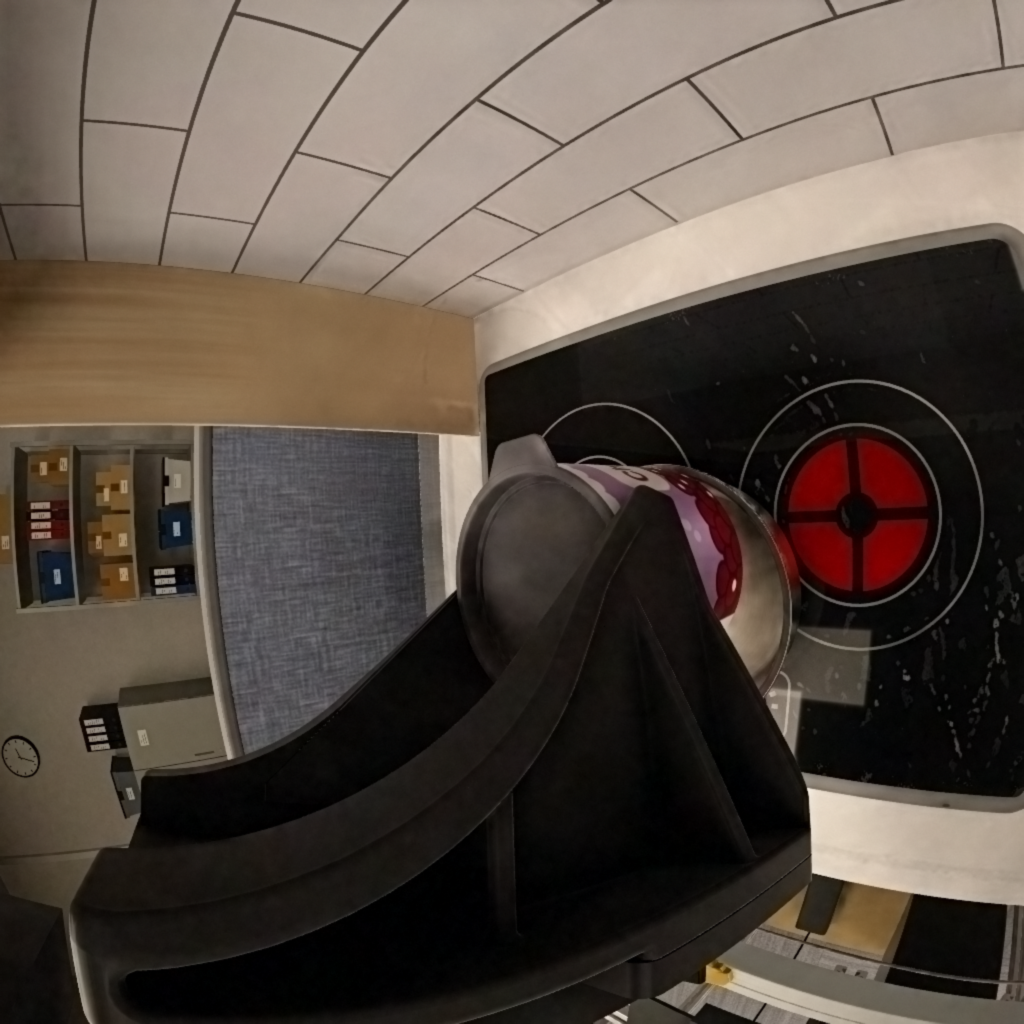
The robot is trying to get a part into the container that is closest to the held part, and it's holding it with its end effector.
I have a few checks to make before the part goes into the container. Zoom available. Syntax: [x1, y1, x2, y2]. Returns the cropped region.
[380, 290, 1000, 910]
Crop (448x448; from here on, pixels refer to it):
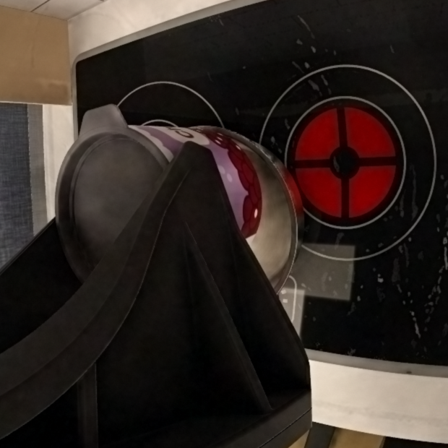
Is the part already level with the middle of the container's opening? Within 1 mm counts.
no
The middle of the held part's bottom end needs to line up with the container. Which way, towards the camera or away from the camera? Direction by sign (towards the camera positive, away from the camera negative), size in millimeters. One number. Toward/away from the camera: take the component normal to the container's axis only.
-9.5
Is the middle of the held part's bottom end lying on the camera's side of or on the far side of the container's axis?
camera's side
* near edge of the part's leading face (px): [259, 179]
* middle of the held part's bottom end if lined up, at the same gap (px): [188, 232]
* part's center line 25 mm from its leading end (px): [163, 207]
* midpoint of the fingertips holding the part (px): [127, 181]
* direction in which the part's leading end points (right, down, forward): [0.75, -0.04, 0.66]
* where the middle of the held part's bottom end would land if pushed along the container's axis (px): [208, 197]
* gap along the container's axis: 9.9 mm
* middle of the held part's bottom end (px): [197, 199]
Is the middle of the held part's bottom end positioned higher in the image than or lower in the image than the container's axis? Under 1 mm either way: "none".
higher
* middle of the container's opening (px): [200, 228]
